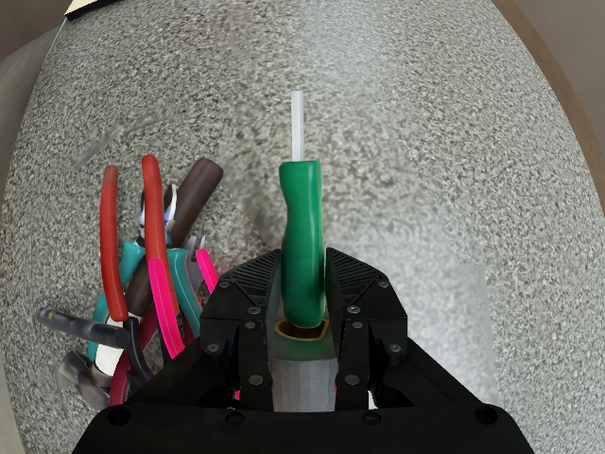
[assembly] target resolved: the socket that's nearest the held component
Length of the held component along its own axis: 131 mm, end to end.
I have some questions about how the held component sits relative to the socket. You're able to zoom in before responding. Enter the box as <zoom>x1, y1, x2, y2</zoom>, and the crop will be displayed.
<zoom>210, 190, 400, 380</zoom>
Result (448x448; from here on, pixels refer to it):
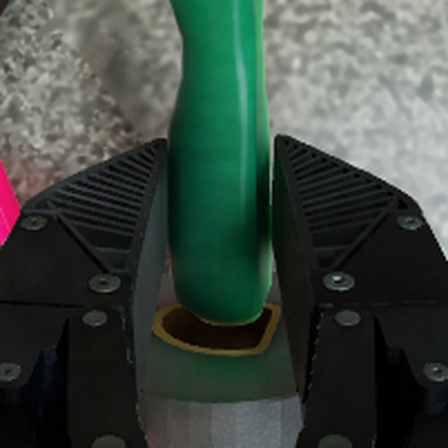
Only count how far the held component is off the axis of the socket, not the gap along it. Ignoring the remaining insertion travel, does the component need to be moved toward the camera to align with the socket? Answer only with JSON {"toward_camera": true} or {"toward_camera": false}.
{"toward_camera": true}
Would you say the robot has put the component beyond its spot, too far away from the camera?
Yes
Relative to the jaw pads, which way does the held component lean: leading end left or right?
Right
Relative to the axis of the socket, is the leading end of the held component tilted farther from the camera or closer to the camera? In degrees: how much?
5° farther
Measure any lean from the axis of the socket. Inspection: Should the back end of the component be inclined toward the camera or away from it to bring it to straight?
The back end should be inclined 5° away from the camera.
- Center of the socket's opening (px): (220, 323)
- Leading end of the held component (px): (227, 314)
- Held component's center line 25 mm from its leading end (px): (224, 227)
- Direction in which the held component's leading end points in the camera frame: [0.03, 0.97, 0.24]
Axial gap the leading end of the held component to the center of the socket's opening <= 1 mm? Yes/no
Yes
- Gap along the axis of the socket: 0.4 mm
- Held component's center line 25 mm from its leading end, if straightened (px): (226, 223)
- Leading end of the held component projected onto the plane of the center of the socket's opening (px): (227, 316)
